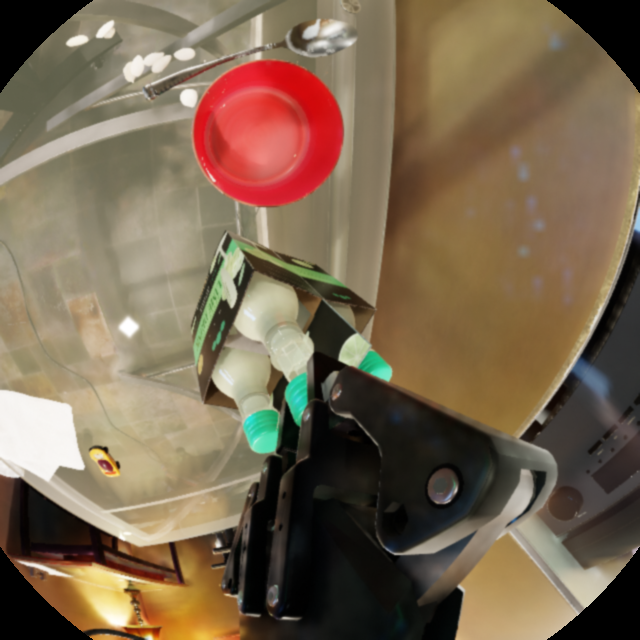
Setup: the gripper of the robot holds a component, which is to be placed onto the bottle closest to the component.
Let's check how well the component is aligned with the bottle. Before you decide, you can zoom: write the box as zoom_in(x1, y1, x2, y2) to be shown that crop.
zoom_in(270, 320, 370, 420)
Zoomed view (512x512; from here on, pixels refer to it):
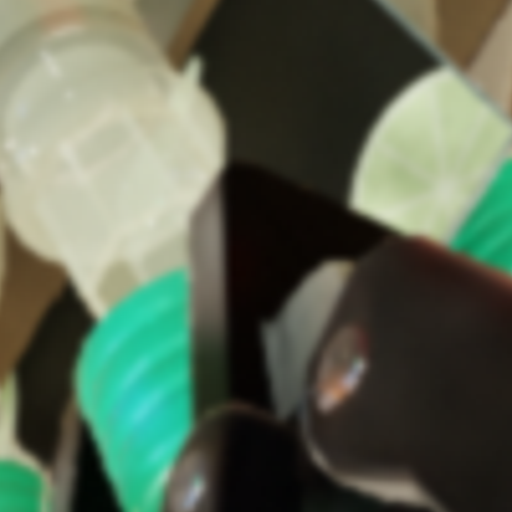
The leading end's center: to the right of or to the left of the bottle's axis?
Left
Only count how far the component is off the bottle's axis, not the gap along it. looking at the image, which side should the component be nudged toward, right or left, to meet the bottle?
right
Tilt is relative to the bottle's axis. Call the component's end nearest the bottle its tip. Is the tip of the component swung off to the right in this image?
Yes.
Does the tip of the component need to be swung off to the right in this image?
No.
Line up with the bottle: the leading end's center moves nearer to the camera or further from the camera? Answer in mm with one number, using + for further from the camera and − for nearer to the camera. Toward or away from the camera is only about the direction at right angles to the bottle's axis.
-3.1
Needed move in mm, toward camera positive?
3.1 mm
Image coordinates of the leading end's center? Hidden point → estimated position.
[198, 342]
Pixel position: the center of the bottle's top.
[178, 268]
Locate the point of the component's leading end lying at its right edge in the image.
[316, 281]
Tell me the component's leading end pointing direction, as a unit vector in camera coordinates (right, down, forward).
[-0.37, -0.58, 0.73]
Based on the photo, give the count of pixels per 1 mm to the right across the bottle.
10.1
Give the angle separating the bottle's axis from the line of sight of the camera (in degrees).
50
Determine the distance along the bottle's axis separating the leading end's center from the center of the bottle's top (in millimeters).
6.8
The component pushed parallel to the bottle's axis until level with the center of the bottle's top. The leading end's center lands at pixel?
[170, 296]
